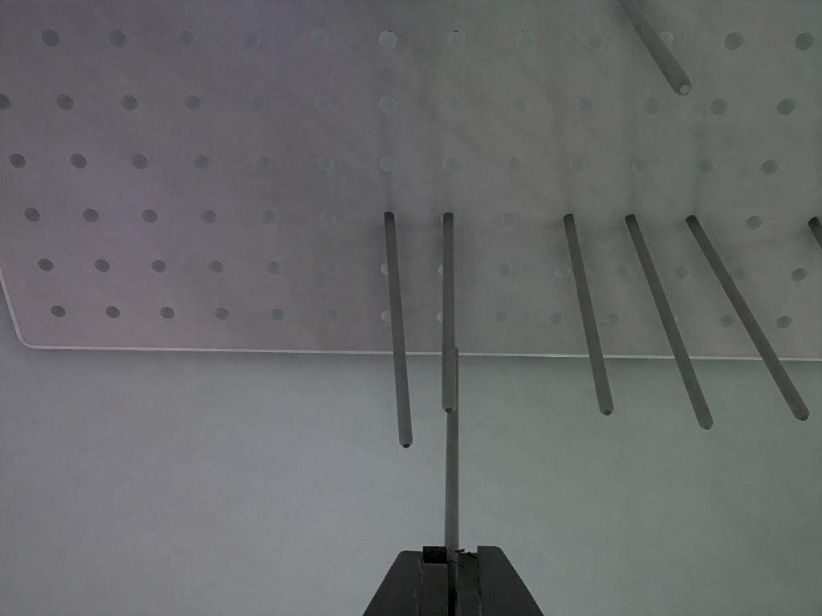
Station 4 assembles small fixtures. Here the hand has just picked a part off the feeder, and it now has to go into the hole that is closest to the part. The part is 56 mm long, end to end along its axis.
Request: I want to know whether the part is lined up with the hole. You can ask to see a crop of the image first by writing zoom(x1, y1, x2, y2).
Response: zoom(310, 230, 610, 530)
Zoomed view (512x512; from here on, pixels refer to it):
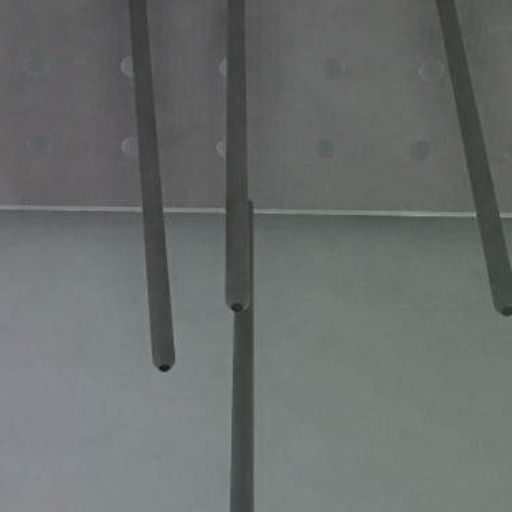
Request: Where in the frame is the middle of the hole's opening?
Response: (229, 147)
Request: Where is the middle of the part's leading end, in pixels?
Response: (244, 202)
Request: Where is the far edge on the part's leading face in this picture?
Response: (244, 210)
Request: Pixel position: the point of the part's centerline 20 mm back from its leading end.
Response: (243, 325)
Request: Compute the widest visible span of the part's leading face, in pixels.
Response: 18 px
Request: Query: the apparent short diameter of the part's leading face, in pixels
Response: 15 px
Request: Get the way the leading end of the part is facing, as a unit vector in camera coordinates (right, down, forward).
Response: [0.05, -0.47, 0.88]
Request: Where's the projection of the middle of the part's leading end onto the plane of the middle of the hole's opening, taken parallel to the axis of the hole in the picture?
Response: (243, 129)
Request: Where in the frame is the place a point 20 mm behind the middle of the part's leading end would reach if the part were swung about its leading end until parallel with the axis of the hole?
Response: (246, 346)
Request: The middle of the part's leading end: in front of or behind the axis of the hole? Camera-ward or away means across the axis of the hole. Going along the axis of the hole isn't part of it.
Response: In front
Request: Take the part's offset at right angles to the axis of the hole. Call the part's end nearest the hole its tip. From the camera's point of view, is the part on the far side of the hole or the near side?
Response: The near side
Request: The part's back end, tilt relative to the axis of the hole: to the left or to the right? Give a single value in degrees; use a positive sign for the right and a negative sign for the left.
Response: -1
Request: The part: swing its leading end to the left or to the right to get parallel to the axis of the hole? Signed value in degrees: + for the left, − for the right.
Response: 1
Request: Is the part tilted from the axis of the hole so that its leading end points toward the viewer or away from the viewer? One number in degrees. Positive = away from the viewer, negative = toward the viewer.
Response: 6
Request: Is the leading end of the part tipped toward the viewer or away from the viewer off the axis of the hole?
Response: Away
